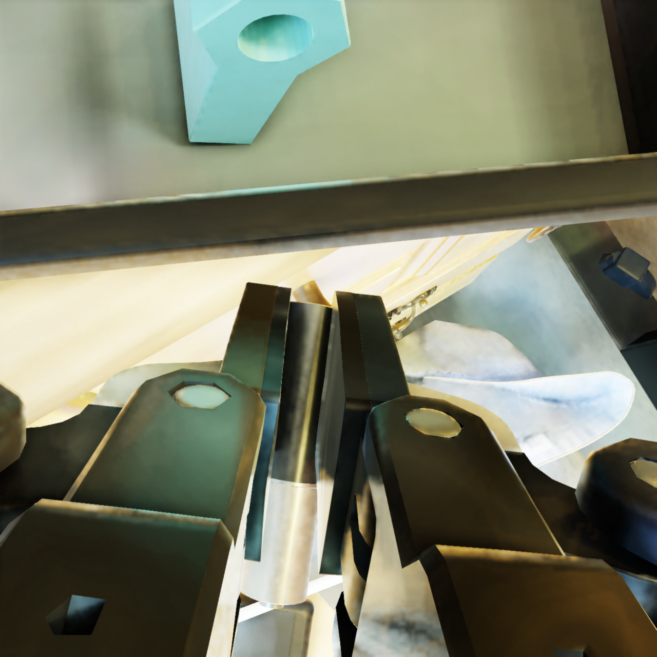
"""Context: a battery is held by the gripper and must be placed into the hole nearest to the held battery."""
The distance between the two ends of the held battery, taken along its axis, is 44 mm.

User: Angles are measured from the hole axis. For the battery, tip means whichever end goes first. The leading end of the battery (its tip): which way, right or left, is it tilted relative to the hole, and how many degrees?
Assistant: Right, 15°
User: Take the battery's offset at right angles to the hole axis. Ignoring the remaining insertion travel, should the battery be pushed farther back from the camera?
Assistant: No.
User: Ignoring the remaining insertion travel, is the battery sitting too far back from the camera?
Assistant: Yes.
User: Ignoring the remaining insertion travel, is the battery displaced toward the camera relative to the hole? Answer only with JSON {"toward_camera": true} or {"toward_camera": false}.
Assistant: {"toward_camera": false}
